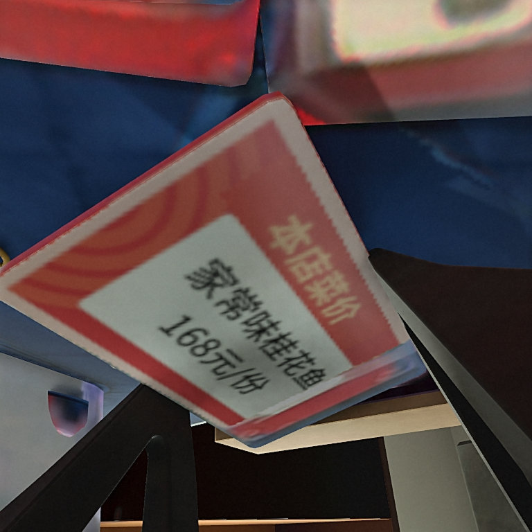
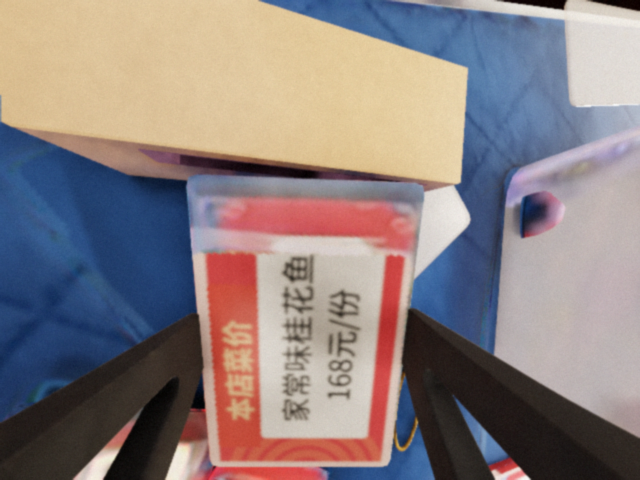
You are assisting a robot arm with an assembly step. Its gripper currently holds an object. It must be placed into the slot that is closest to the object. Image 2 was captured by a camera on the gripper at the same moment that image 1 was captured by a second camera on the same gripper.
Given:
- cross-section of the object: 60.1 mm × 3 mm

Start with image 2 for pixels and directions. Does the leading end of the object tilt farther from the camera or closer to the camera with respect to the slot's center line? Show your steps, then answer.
If it were straight, the object would be seen about 76° from end-on
It's seen about 85° from end-on
Its tail end leans 85 - 76 = 9° farther from the camera, so its leading end points closer to the camera
Answer: closer

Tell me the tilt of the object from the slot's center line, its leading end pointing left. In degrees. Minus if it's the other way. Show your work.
Leading end at (307, 178)
50 mm back along its center line: (303, 350)
If it were straight, that would be at (300, 370)
The difference has a component of 2.9 px right
At about 3.55 px/mm, that's 2.9 / 3.55 = 0.8 mm
Its tail end leans asin(0.8 / 50) = 1° that way, so its leading end points left
Answer: 1

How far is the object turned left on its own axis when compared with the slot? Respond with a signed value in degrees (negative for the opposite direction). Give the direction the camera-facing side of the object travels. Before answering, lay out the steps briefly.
Across its leading end, its midline runs from (191, 174) to (420, 183)
Matched to the slot, that would run from (176, 170) to (406, 184)
So it's rolled about 14° left
Answer: 14

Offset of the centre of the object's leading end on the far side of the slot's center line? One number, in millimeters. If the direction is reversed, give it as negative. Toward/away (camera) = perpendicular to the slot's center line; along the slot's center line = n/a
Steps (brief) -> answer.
Image 2: leading end at (307, 178), slot at (306, 174)
Image 1: leading end at (335, 408), slot at (334, 393)
Let g be the gap along the axis, d the offset away from image 2's camera, and s the offset to the right in image 2
s ≈ 0.5 mm
In image 2 it looks 1.0 mm out along the axis: 0.96 g + 0.27 d = 1.0
In image 1 it looks -2.8 mm out along the axis: 0.37 g + 0.78 d + 0.5 s = -2.8
Solving: g = 2.5 mm, d = -5.1 mm
Answer: -5.1
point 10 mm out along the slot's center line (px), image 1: (323, 385)
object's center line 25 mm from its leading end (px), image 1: (301, 374)
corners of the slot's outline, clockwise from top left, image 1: (244, 398), (436, 360), (444, 388), (244, 422)
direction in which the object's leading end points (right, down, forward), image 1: [0.48, 0.59, 0.65]
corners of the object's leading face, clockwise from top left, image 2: (187, 173), (423, 182), (418, 183), (194, 175)
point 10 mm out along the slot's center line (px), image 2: (304, 210)
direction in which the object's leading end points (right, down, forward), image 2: [0.04, -0.98, -0.19]
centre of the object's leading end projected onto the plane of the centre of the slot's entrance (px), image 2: (308, 168)
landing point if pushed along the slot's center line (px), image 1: (338, 410)

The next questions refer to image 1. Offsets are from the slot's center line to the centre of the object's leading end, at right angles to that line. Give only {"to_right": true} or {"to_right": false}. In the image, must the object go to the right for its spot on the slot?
{"to_right": false}

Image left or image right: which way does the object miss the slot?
Image right

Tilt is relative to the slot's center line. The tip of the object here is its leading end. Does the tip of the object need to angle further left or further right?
Further left

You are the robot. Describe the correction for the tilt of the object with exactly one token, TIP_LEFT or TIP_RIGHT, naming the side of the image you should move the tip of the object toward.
TIP_LEFT
